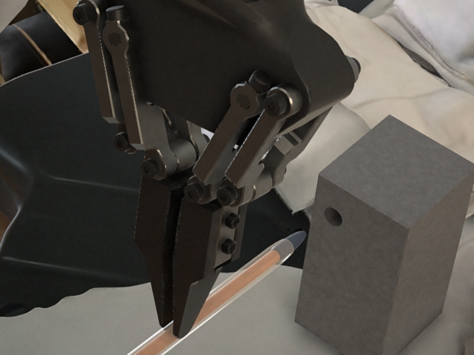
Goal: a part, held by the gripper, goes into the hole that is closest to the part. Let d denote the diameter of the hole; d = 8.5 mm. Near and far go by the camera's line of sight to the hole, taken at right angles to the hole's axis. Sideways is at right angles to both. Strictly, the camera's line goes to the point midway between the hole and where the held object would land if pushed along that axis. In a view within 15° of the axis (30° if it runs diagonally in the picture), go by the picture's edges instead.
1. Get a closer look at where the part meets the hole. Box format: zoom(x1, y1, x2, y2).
zoom(220, 150, 360, 290)
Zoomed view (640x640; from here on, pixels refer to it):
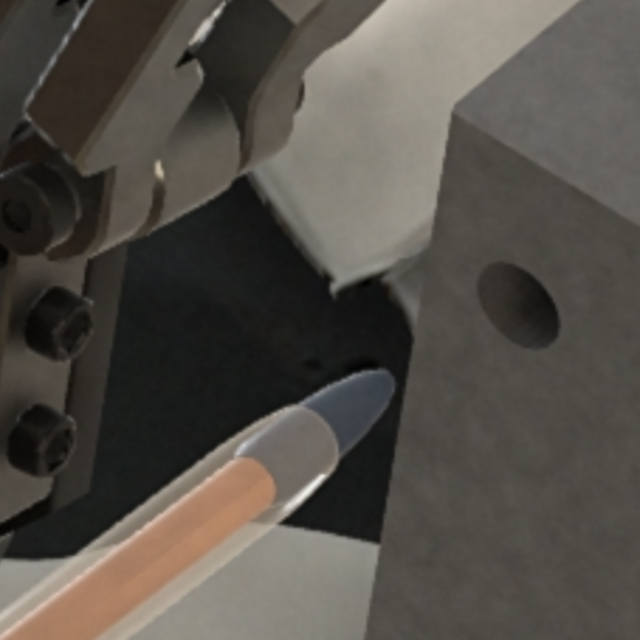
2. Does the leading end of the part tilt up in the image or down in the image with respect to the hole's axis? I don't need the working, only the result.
Down
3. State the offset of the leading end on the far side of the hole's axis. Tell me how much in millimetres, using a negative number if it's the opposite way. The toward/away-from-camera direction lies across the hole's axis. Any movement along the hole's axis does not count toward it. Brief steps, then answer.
Leading end at (389, 377), hole at (518, 305)
Gap along the axis ≈ 17.2 mm
Pushed straight in, it lands at (514, 270)
Its miss has a component of 20.1 px towards the camera
Scale that way ≈ 7.44 px/mm
Offset = 20.1 / 7.44 = 2.7 mm
=> -2.7
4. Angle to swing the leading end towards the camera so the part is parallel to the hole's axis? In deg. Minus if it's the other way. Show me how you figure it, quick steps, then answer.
If it were straight, the part would be seen about 53° from end-on
It's seen about 49° from end-on
Its rear end leans 53 - 49 = 4° towards the camera, so its leading end points away from the camera
=> 4
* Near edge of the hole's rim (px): (542, 285)
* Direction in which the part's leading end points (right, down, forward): [0.62, -0.44, 0.65]
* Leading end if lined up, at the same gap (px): (393, 413)
